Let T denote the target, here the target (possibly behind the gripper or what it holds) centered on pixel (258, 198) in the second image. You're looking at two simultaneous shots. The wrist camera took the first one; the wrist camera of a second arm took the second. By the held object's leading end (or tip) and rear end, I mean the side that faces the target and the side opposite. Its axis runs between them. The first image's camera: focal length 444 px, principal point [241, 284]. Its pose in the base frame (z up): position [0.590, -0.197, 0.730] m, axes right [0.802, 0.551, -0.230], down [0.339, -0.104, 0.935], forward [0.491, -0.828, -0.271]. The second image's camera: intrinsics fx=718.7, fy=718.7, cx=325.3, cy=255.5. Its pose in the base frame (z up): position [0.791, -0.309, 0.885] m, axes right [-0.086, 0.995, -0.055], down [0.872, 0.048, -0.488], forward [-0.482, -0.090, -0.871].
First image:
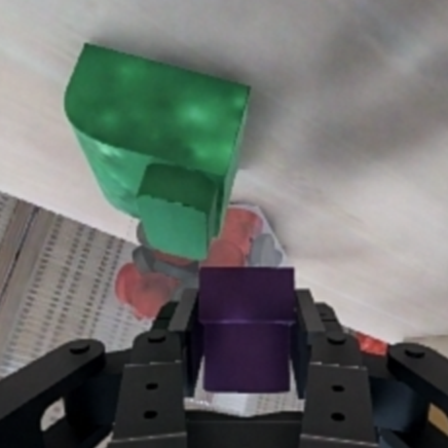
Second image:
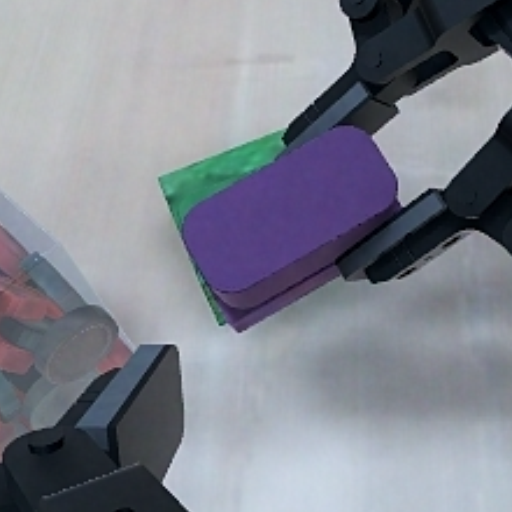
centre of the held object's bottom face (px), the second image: [300, 245]
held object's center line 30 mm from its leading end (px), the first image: [246, 362]

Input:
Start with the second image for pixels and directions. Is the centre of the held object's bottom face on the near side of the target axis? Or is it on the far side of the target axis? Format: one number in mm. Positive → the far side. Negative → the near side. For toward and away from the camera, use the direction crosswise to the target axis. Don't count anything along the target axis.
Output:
-31.3

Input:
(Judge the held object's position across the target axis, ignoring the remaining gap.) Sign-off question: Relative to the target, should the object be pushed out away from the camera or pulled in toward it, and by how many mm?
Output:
Out away from the camera, 31.3 mm
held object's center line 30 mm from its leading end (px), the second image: [292, 217]
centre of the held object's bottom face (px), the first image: [247, 283]
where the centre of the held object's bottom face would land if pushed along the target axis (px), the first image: [255, 250]
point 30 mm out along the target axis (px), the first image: [153, 303]
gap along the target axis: 14.1 mm
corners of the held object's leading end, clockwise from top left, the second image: [194, 254], [360, 161], [408, 236], [238, 334]
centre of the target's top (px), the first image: [174, 233]
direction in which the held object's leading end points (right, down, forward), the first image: [0.01, -0.99, 0.17]

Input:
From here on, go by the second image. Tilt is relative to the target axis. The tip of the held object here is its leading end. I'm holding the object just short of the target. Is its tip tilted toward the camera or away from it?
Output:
Away from the camera.

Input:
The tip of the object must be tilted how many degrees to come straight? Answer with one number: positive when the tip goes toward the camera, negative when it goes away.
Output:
+14°
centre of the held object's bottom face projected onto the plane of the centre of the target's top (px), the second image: [304, 266]
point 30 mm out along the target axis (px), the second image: [246, 147]

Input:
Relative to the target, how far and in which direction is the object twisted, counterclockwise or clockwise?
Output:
It's twisted 5° counterclockwise.

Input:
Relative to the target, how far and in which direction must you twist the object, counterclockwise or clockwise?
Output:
Twist it 5° clockwise.

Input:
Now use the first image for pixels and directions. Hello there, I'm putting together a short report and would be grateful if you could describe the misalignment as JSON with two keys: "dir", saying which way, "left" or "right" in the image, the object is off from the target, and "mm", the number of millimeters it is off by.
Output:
{"dir": "right", "mm": 32.6}

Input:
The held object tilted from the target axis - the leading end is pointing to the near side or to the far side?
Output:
near side

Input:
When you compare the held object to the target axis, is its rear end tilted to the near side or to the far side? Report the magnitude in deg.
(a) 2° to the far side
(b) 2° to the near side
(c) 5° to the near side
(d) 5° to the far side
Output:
d
